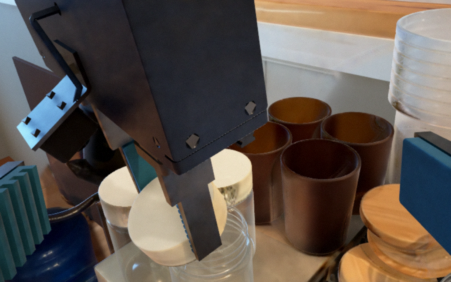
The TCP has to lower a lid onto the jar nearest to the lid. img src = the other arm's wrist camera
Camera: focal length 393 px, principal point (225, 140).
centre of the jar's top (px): (206, 225)
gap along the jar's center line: 14 mm
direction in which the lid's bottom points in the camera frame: [0.38, 0.64, 0.66]
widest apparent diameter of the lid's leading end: 95 px
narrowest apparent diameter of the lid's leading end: 69 px
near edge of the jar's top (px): (211, 254)
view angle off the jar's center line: 48°
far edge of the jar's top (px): (201, 200)
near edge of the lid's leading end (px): (193, 262)
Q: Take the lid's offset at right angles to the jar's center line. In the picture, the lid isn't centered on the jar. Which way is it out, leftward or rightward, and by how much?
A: Leftward, 14 mm
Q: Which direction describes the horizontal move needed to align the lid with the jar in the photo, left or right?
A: Right
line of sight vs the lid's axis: 42°
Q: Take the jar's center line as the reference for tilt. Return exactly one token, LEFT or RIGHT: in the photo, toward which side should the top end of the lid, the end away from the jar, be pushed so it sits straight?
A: RIGHT
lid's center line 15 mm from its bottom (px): (173, 210)
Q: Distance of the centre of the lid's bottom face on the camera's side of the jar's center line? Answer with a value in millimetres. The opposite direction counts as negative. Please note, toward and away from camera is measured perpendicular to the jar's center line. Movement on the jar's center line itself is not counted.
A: +9
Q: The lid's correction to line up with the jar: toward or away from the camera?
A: Away
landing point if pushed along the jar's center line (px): (187, 238)
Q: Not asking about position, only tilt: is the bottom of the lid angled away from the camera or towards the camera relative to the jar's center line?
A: away
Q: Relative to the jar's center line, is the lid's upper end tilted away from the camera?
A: no
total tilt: 24°
